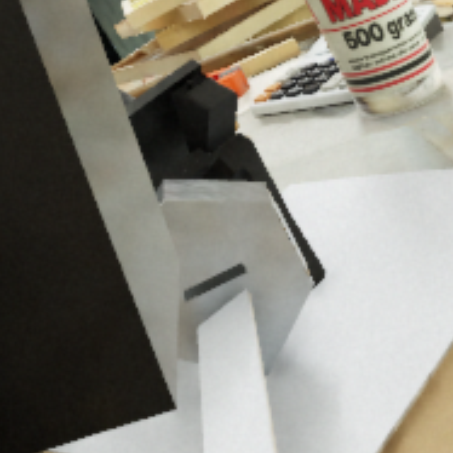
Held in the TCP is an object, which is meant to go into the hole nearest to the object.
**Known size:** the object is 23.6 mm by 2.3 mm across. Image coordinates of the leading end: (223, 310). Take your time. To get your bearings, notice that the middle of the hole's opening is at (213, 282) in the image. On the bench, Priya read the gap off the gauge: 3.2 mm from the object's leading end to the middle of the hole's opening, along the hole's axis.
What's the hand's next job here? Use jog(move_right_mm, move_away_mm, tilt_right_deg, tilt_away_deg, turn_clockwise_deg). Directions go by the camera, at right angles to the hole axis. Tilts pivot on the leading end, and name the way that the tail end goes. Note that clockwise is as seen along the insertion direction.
jog(-2.4, -10.3, 1, -1, 15)

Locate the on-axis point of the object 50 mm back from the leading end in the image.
(231, 385)

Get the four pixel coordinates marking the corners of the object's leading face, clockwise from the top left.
(197, 327), (246, 288), (250, 293), (201, 331)

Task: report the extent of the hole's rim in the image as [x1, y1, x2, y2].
[178, 262, 247, 302]

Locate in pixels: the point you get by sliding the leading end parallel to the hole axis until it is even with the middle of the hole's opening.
(223, 306)

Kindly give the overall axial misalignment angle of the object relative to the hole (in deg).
1°
